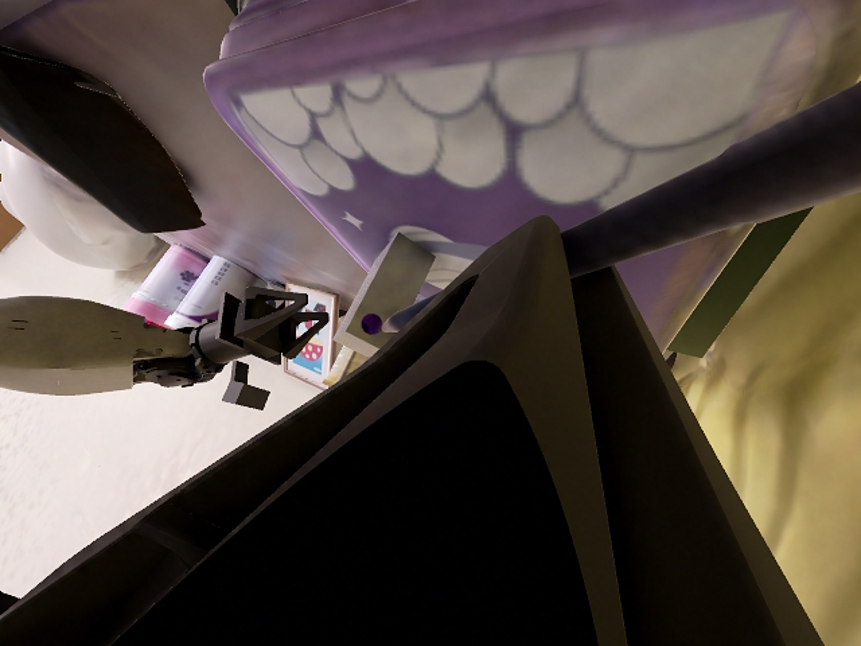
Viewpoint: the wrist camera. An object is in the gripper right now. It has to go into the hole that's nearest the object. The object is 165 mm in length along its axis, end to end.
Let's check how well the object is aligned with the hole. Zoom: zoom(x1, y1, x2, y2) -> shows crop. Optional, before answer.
zoom(320, 270, 460, 410)
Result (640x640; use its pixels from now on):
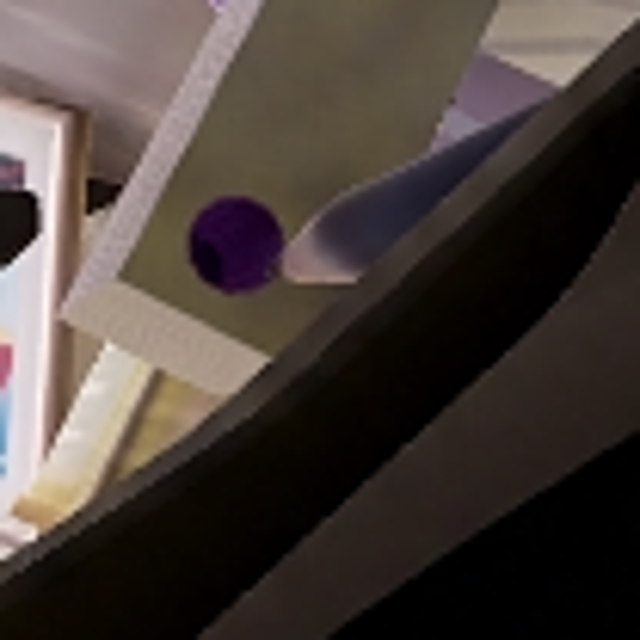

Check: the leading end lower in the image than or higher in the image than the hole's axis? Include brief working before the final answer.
Leading end at [271, 272], hole at [237, 244]
Gap along the axis ≈ 1.9 mm
Pushed straight in, it lands at [266, 275]
Its miss has a component of 28.8 px toward the bottom of the picture
Scale that way ≈ 10.81 px/mm
Offset = 28.8 / 10.81 = 2.7 mm
So: Lower

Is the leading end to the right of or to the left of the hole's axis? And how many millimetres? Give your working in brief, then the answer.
Leading end at [271, 272], hole at [237, 244]
Gap along the axis ≈ 1.9 mm
Pushed straight in, it lands at [266, 275]
Its miss has a component of 30.2 px to the right
Scale that way ≈ 10.75 px/mm
Offset = 30.2 / 10.75 = 2.8 mm
So: Right, 2.8 mm

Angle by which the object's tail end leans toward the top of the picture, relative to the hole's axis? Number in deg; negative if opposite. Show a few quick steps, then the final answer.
Leading end at [271, 272]
30 mm back along its center line: [396, 222]
If it were straight, that would be at [374, 230]
The difference has a component of 9.8 px toward the top of the picture
At about 13.63 px/mm, that's 9.8 / 13.63 = 0.7 mm
Its tail end leans asin(0.7 / 30) = 1° that way, so its leading end points toward the bottom of the picture
So: 1
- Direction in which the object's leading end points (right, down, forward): [-0.44, 0.14, 0.88]
